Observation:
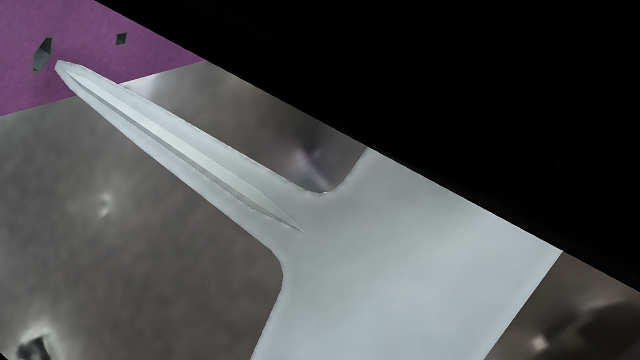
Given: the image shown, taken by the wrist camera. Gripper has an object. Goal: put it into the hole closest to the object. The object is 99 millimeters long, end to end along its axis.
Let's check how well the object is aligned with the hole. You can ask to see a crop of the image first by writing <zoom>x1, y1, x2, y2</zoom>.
<zoom>0, 0, 210, 210</zoom>
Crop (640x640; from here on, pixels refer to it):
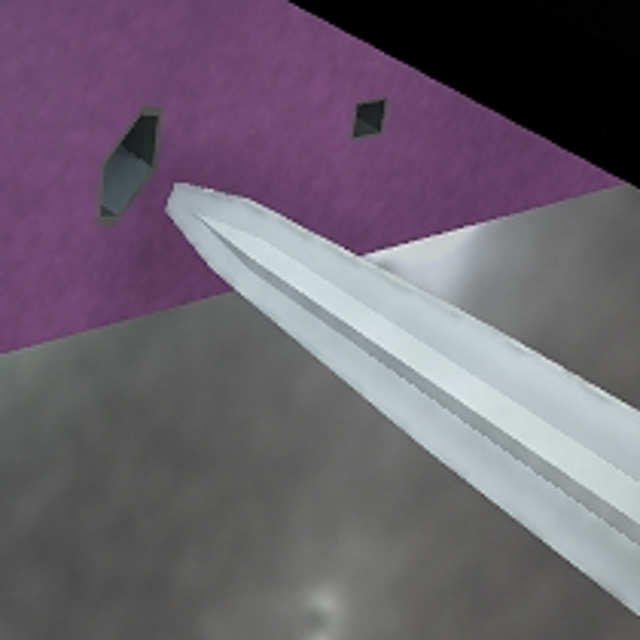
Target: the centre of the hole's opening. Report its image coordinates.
[129, 165]
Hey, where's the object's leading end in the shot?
[175, 196]
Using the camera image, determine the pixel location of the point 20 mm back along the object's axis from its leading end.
[401, 349]
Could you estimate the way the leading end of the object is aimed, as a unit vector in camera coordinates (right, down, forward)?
[-0.82, -0.53, 0.21]
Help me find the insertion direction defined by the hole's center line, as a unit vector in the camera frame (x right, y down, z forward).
[-0.80, -0.53, 0.28]
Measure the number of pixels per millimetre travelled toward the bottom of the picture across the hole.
14.8
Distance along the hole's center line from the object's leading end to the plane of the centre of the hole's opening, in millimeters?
5.4 mm
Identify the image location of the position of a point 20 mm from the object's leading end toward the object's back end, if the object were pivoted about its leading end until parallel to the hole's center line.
[388, 346]
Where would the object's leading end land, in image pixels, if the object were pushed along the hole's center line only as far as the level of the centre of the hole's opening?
[121, 158]
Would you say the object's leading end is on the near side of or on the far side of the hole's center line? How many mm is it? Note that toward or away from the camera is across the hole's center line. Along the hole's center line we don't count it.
0.9 mm to the near side
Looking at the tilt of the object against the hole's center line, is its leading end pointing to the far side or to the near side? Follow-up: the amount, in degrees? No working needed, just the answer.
4 degrees to the near side
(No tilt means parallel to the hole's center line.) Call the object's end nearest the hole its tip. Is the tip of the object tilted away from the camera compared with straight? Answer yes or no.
no
